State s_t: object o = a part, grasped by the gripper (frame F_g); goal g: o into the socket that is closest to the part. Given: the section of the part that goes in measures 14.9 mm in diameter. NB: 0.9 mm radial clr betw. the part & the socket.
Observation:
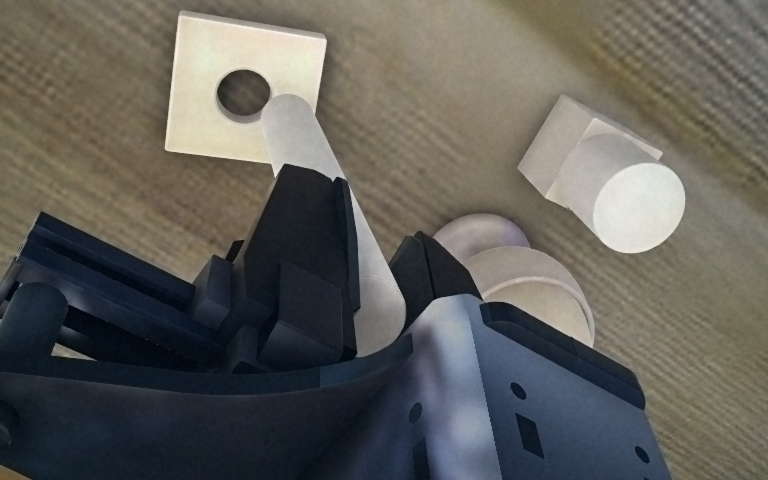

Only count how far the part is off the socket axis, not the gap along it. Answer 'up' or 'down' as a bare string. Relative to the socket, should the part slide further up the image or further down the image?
down

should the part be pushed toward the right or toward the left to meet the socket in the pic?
toward the left

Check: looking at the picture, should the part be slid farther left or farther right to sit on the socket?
Farther left
